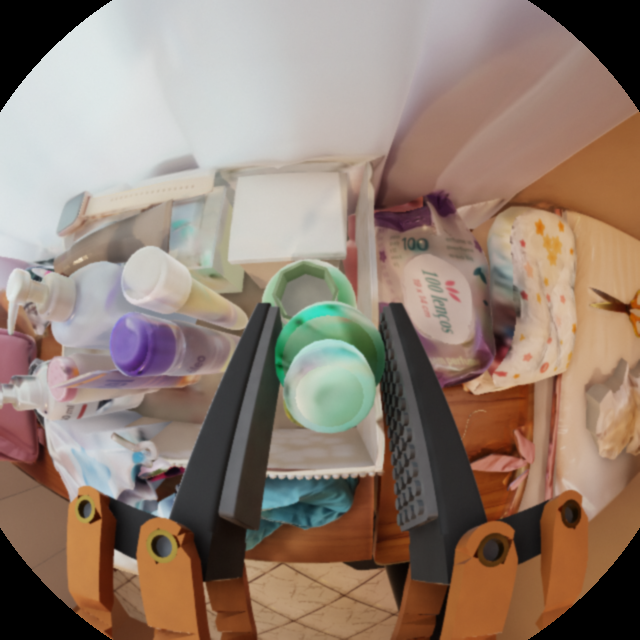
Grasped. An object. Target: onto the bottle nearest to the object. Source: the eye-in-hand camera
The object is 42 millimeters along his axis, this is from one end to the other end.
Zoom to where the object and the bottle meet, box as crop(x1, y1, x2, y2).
crop(200, 180, 510, 490)
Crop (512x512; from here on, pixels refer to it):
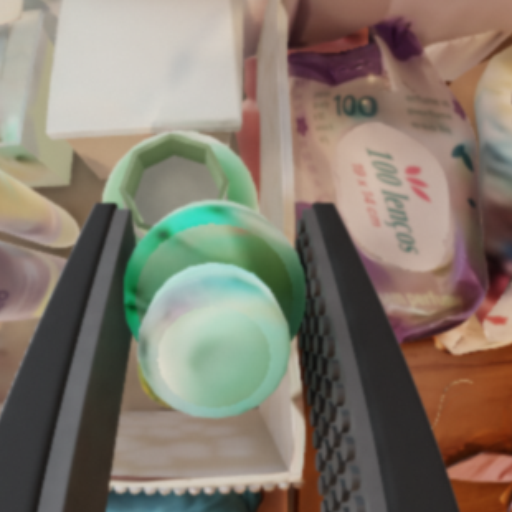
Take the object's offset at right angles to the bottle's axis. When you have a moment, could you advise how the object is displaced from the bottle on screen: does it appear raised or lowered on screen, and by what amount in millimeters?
Lowered, 24.1 mm
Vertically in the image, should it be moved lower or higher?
Higher
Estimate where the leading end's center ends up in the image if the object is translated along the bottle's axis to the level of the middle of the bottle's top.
[213, 280]
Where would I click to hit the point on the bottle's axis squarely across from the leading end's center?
[169, 169]
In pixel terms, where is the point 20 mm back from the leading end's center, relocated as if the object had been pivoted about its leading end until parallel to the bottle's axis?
[217, 274]
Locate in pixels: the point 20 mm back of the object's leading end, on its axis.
[214, 305]
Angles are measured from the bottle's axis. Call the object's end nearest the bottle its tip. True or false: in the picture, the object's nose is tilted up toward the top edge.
True
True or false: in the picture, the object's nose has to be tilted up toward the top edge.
False
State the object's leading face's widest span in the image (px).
155
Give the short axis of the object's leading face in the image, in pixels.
150
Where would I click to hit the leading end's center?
[214, 278]
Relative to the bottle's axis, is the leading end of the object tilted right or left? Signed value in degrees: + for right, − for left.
+1
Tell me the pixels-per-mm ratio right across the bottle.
3.9
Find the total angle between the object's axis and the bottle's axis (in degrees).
16
